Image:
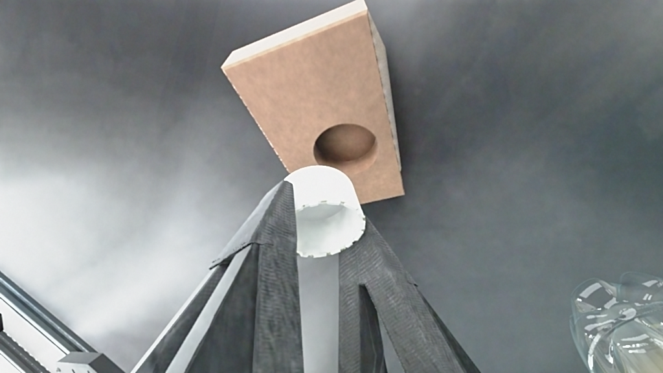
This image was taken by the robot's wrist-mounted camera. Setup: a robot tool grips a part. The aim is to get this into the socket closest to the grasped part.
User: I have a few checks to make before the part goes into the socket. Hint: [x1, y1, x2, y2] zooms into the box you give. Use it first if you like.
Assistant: [230, 80, 420, 270]
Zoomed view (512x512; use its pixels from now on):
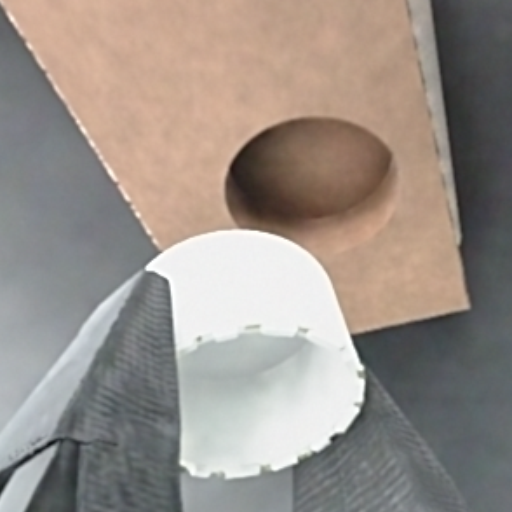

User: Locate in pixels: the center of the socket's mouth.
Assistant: [312, 193]

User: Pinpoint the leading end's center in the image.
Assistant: [228, 308]

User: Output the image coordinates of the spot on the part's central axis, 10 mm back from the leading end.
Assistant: [238, 360]

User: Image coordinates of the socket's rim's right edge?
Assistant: [400, 192]

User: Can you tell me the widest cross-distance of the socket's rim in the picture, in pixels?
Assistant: 177 px

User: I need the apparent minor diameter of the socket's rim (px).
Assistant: 139 px

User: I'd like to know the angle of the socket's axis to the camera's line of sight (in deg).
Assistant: 39 deg

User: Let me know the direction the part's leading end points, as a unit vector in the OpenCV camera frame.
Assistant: [-0.17, -0.68, 0.71]

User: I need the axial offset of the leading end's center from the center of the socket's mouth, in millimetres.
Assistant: 29.1 mm

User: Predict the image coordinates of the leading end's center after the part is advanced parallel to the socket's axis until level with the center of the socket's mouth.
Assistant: [236, 182]

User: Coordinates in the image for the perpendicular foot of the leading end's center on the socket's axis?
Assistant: [320, 318]

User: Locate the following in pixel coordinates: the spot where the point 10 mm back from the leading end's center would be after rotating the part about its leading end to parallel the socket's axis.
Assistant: [225, 364]

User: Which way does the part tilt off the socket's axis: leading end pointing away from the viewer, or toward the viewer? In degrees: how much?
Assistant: Away, 3 deg

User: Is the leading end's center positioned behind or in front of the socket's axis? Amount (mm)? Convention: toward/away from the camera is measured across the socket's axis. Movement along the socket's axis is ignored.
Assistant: In front, 2.4 mm

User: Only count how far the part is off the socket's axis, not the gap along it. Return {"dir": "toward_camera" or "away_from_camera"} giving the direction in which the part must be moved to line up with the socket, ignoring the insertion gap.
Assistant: {"dir": "away_from_camera"}
